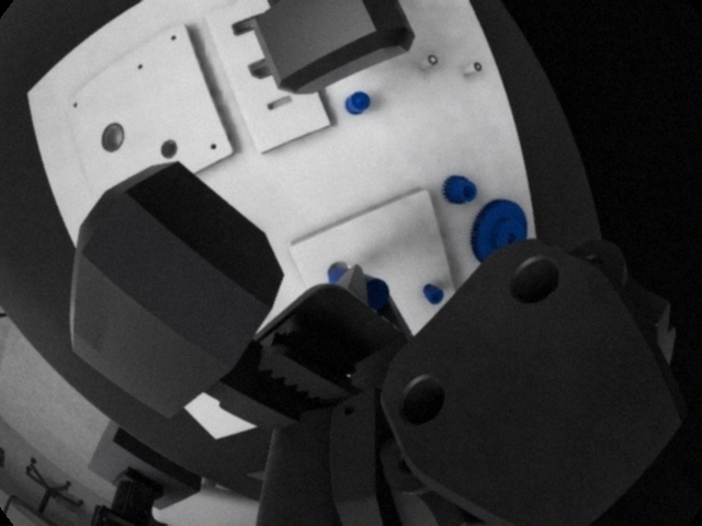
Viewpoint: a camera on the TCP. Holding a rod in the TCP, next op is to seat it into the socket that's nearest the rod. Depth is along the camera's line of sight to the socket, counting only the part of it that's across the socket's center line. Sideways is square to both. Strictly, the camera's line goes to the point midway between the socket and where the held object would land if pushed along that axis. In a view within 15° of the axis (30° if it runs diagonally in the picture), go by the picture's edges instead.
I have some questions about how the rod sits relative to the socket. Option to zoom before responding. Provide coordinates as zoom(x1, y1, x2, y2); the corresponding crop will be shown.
zoom(280, 230, 400, 350)
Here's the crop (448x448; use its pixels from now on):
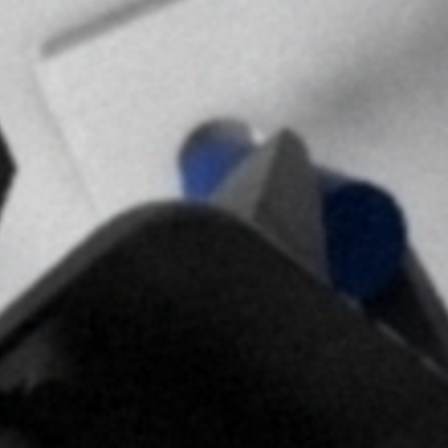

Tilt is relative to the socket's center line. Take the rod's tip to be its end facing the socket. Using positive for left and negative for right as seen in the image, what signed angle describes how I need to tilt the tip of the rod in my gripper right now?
-14°

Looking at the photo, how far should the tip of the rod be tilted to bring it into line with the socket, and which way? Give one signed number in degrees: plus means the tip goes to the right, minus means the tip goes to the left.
14°

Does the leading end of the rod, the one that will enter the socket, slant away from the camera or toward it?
away

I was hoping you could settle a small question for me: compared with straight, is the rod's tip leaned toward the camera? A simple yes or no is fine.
No

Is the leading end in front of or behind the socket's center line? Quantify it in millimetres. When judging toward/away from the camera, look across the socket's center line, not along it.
4 mm in front

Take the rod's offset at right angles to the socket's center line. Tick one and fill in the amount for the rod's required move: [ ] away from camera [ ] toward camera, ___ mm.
Away from camera, 4 mm

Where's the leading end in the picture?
(225, 181)

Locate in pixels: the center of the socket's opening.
(223, 161)

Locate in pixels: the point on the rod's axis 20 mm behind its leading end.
(270, 202)

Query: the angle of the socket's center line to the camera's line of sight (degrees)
22

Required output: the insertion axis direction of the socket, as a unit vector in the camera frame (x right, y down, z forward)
[-0.22, -0.31, 0.93]

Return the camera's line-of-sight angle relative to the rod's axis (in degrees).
23

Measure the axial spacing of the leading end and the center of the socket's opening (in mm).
18

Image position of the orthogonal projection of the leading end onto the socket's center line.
(242, 197)

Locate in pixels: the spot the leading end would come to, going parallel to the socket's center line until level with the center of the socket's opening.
(207, 146)
